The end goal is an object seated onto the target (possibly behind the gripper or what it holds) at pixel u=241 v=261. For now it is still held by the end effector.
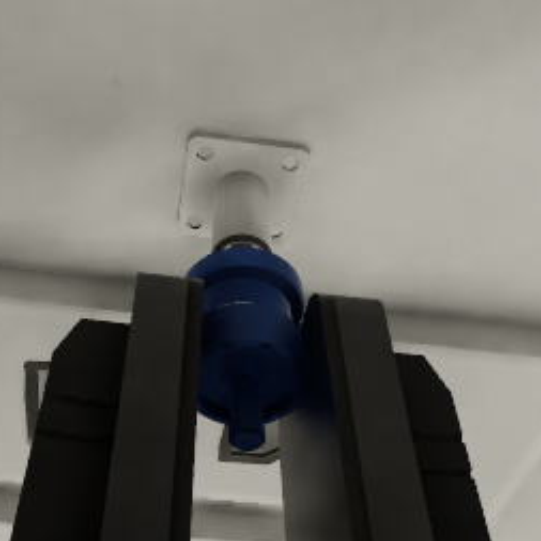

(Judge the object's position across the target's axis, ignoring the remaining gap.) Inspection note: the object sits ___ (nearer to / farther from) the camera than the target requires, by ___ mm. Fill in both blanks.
Nearer to, 7.2 mm
